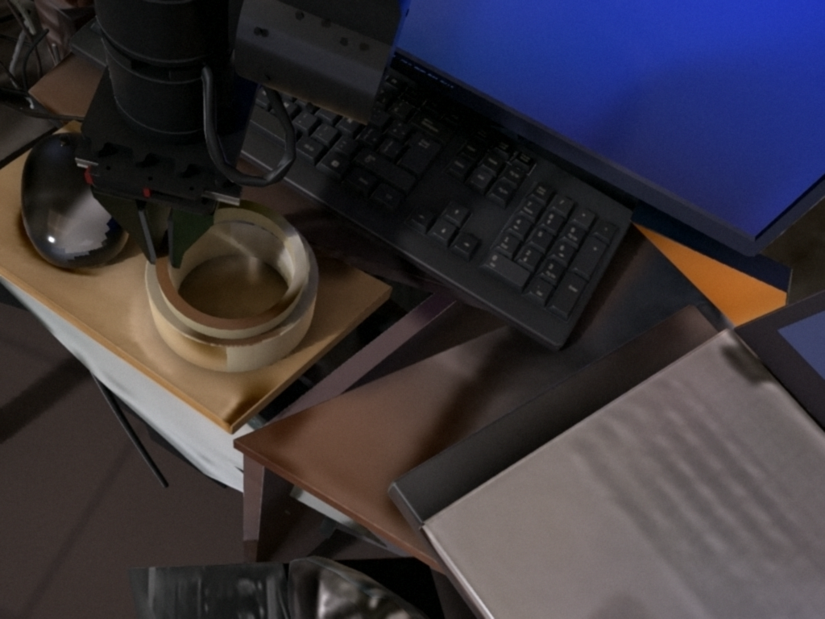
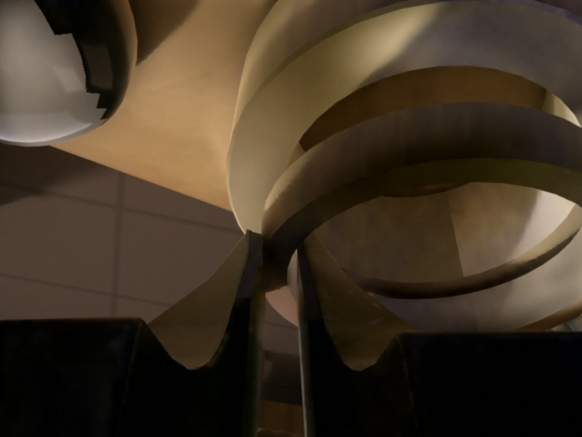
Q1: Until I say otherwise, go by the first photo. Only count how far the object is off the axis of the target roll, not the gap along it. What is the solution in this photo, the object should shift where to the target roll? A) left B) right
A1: B
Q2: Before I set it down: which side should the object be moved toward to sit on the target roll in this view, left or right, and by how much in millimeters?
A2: Right, 0.6 millimeters
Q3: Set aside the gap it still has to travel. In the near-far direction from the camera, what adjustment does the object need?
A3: Move it farther from the camera.
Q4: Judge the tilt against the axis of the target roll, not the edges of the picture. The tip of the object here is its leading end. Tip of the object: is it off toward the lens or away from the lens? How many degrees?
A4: Away from the lens, 7°
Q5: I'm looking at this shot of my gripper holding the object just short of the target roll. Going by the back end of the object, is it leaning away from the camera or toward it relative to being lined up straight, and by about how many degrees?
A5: Toward the camera, 7°
